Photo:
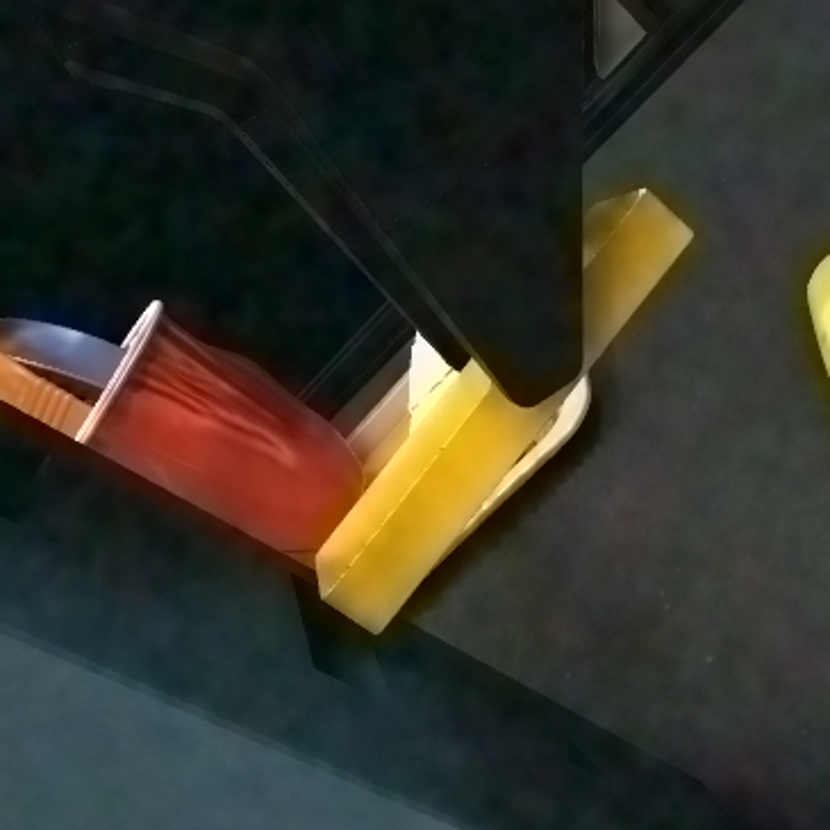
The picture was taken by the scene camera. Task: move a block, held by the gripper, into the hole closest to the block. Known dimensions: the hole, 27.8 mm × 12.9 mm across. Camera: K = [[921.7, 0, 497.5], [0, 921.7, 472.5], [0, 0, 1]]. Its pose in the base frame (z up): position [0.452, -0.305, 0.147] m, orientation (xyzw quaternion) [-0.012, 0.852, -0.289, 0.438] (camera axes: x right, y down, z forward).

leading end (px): (341, 595)
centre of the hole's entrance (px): (338, 634)
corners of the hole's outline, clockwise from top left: (290, 571), (357, 607), (393, 707), (314, 668)
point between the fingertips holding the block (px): (523, 372)
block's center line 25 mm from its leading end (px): (441, 469)
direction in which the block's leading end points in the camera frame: [-0.62, 0.79, 0.01]
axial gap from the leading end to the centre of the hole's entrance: 1.5 mm
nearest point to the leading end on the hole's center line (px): (344, 626)
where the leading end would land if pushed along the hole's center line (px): (336, 603)
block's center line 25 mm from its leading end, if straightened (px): (437, 468)

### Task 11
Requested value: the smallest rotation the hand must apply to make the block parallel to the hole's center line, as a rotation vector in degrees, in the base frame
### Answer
[-3, 2, -4]

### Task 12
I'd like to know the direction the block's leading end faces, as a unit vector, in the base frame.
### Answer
[0.57, 0.82, 0.06]

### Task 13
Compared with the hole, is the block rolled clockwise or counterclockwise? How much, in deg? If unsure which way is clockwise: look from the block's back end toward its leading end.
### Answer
10.7° clockwise

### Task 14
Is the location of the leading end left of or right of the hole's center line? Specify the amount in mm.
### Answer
3.0 mm left

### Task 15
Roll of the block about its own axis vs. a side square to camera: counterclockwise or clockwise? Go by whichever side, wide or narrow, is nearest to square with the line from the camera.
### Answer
counterclockwise

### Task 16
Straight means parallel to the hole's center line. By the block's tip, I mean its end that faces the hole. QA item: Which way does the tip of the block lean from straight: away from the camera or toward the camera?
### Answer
The tip leans 5.2° toward the camera.

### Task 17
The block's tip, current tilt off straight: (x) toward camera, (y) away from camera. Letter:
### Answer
x

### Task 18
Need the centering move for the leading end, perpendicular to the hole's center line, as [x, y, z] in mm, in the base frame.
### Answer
[-8.6, 7.0, 1.7]

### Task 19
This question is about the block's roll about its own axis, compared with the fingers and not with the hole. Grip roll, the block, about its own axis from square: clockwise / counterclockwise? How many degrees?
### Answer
9.1° clockwise

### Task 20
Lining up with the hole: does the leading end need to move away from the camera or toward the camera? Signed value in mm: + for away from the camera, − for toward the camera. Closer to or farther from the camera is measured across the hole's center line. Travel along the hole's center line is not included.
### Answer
-10.8
